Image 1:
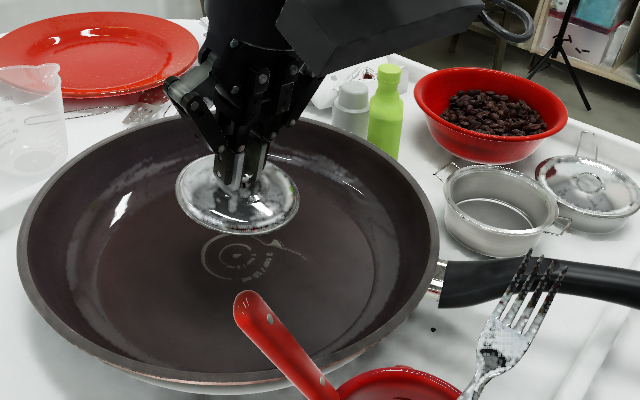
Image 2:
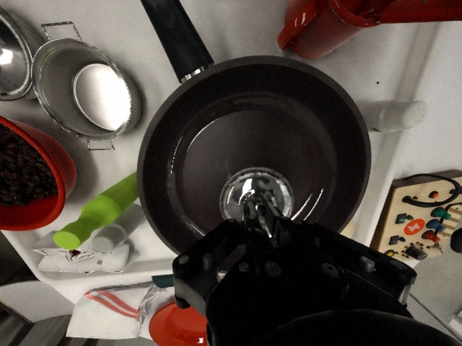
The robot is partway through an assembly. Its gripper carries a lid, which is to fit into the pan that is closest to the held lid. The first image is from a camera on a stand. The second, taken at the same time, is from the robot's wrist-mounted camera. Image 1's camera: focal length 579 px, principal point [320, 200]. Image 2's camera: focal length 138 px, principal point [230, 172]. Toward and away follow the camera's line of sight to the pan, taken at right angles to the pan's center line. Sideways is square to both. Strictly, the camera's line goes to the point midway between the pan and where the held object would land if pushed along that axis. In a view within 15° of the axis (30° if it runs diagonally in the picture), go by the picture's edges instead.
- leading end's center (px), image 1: [238, 192]
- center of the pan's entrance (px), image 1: [238, 209]
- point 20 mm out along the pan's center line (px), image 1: [238, 189]
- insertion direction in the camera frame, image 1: [-0.06, 0.79, 0.61]
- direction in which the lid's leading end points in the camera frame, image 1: [-0.21, 0.74, 0.64]
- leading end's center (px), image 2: [256, 202]
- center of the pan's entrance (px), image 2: [256, 195]
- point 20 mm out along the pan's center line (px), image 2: [260, 203]
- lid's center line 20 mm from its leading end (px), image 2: [259, 210]
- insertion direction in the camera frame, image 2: [-0.06, -0.34, 0.94]
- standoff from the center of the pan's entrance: 12.9 mm
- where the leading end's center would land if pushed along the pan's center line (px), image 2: [254, 197]
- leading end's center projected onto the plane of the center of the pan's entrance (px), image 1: [238, 205]
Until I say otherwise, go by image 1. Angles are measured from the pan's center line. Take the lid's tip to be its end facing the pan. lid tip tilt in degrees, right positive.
-8
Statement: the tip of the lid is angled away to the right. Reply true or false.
false
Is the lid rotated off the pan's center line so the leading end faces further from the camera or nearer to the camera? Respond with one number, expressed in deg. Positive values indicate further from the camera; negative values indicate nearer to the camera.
4
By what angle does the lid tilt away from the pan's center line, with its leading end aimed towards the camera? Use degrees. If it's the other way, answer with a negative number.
-4
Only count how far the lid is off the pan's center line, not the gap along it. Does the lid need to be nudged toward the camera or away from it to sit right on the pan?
Toward it
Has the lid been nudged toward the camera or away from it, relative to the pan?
Away from it
